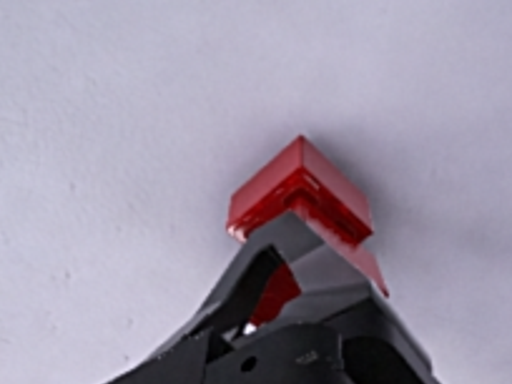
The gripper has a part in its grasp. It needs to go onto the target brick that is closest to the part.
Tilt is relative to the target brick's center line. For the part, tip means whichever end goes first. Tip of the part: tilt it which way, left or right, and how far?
5.5° to the right

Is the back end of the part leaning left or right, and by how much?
Right, 5.5°

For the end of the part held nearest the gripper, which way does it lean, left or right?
right

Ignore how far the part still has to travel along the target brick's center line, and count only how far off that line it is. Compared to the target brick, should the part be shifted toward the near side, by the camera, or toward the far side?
Toward the near side, 7 mm.

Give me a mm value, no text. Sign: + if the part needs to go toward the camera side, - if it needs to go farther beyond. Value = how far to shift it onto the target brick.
7

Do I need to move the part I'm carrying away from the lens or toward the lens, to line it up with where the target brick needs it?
I need to move it toward the lens.

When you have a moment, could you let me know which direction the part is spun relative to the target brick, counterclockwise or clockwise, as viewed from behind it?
Counterclockwise

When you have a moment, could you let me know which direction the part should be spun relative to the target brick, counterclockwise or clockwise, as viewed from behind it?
Clockwise

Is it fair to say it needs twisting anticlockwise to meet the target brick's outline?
No
